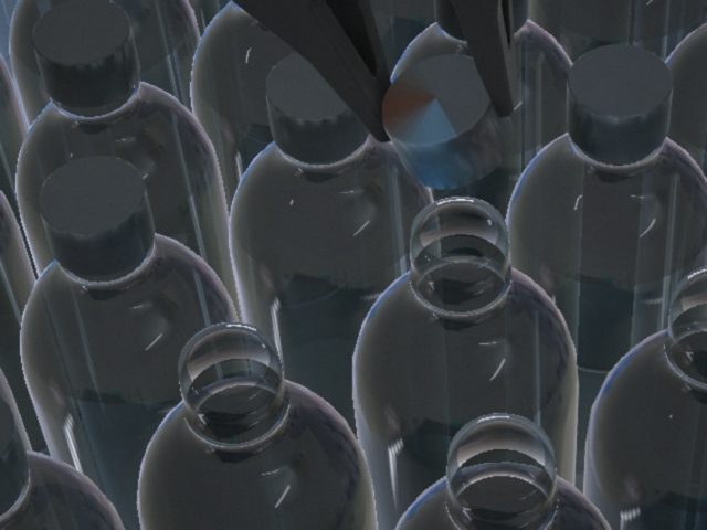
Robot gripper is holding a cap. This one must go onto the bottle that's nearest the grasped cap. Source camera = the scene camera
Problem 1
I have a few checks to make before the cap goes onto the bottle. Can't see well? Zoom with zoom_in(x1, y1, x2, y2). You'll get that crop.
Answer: zoom_in(310, 50, 590, 330)
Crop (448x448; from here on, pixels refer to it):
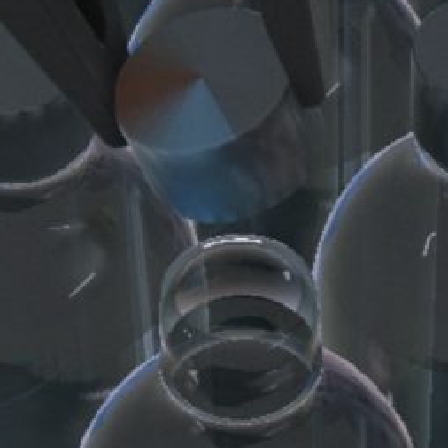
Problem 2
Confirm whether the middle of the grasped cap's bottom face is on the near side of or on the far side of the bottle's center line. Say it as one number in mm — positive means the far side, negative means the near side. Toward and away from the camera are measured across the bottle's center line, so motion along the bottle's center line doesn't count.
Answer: 2.4
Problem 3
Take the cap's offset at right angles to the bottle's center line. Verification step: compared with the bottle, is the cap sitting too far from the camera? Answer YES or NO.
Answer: YES
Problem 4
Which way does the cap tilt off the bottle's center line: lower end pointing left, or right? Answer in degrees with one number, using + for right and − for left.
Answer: 16
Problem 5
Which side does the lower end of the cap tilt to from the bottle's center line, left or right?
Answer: right
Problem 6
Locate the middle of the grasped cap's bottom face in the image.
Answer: [235, 148]
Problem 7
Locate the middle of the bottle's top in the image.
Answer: [237, 291]
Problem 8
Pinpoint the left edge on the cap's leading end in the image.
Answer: [147, 168]
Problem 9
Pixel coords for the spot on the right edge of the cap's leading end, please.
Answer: [325, 128]
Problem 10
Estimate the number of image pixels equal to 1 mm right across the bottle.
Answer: 6.4
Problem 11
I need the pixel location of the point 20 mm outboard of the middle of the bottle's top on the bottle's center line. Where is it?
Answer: [234, 205]
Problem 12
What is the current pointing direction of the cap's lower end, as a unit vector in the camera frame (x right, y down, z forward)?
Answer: [0.33, 0.57, 0.75]
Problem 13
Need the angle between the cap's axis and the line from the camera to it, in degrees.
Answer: 43
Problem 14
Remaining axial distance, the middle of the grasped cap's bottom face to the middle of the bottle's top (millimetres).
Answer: 29.9 mm
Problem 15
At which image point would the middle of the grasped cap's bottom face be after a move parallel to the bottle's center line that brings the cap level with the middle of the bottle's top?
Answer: [240, 279]
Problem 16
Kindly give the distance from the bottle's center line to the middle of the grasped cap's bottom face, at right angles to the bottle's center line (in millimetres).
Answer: 2.4
